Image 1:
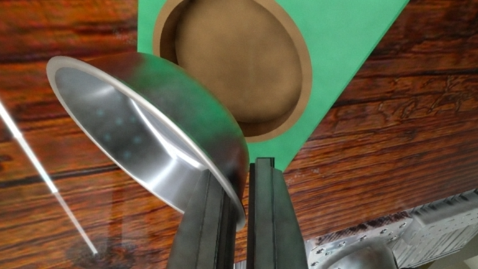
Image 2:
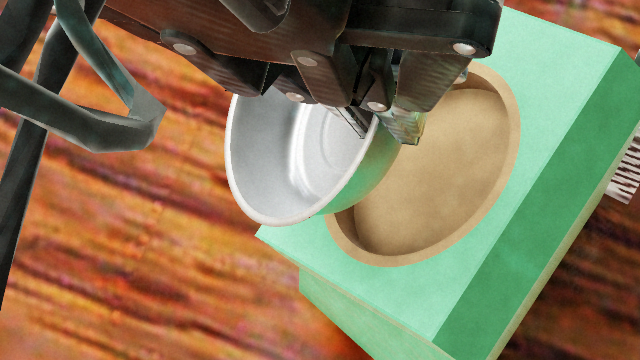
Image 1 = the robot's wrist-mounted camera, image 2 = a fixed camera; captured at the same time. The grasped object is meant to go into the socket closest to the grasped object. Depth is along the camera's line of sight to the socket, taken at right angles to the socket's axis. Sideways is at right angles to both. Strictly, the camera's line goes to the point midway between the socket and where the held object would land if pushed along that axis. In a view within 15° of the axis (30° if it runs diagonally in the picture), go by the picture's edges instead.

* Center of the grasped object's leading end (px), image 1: (186, 119)
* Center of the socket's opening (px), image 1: (225, 76)
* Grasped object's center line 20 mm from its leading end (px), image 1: (148, 158)
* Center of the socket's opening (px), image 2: (417, 160)
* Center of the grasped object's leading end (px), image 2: (354, 124)
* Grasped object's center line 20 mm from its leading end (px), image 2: (305, 105)
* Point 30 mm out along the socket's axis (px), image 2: (365, 115)
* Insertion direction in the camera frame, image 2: [0.58, 0.46, 0.68]
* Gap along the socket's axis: 30 mm
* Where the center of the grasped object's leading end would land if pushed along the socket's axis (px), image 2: (408, 169)
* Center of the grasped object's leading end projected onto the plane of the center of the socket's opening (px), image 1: (220, 82)
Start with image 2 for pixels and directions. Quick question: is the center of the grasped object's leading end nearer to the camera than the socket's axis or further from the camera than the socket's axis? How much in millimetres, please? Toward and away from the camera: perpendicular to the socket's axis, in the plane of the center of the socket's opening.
Further, 1 mm
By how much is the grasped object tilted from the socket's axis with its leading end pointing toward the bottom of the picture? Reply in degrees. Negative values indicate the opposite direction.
-15.0
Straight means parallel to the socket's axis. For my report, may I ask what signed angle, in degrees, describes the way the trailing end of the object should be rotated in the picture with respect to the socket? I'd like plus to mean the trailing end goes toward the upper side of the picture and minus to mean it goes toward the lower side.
+15.0°
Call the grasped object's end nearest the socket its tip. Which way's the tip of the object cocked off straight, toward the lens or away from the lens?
Toward
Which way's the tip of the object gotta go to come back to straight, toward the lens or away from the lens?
Away
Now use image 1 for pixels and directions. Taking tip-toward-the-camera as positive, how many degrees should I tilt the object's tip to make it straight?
-15.4 degrees
